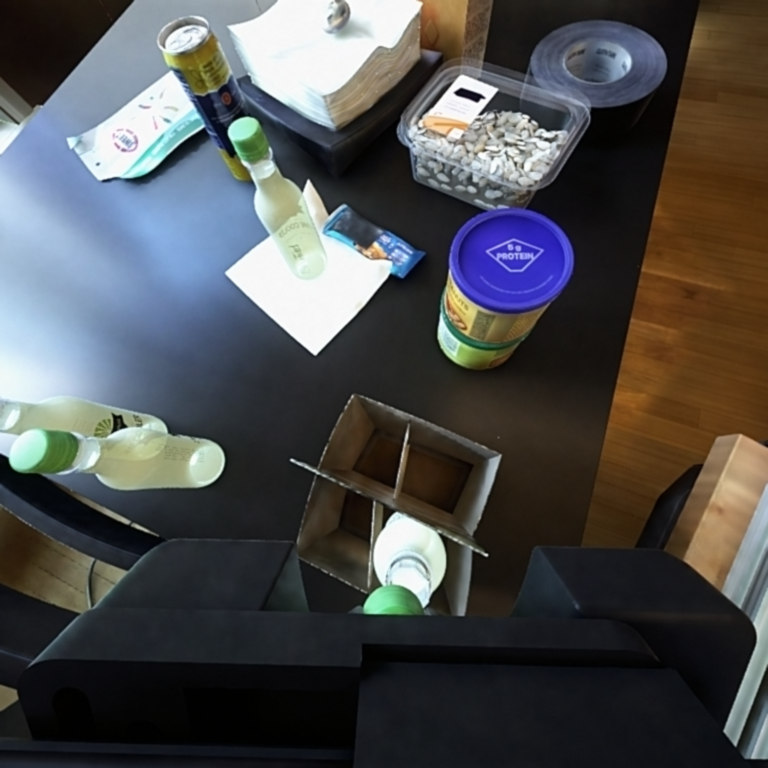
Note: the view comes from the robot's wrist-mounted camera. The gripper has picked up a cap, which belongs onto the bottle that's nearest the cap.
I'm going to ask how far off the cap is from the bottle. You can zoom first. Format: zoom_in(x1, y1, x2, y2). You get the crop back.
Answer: zoom_in(330, 530, 470, 670)
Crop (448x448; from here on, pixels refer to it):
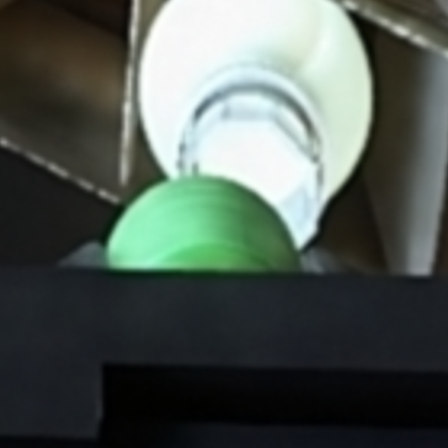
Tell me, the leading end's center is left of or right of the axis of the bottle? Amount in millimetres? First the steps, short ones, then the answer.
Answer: Leading end at x=202, y=282, bottle at x=248, y=195
Gap along the axis ≈ 17.4 mm
Pushed straight on, it lands at x=210, y=232
Its miss has a component of 33.9 px left
Scale that way ≈ 7.04 px/mm
Offset = 33.9 / 7.04 = 4.8 mm
Answer: left, 4.8 mm
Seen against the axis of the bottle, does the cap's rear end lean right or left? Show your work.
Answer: Leading end at x=202, y=282
10 mm back along its center line: x=206, y=330
If it were straight, that would be at x=197, y=317
The difference has a component of 10.0 px right
At about 8.59 px/mm, that's 10.0 / 8.59 = 1.2 mm
Its rear end leans asin(1.2 / 10) = 7° that way, so its leading end points left
Answer: right
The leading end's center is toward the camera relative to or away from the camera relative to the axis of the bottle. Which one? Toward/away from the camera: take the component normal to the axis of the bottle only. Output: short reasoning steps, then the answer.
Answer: Leading end at x=202, y=282, bottle at x=248, y=195
Gap along the axis ≈ 17.4 mm
Pushed straight on, it lands at x=210, y=232
Its miss has a component of 43.9 px away from the camera
Scale that way ≈ 7.93 px/mm
Offset = 43.9 / 7.93 = 5.5 mm
Answer: away
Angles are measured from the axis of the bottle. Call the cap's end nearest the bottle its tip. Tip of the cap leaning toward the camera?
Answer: Yes
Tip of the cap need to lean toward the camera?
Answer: No
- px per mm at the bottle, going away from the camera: 7.9
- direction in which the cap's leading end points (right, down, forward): [-0.01, 0.16, 0.99]
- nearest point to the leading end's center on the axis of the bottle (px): x=245, y=240
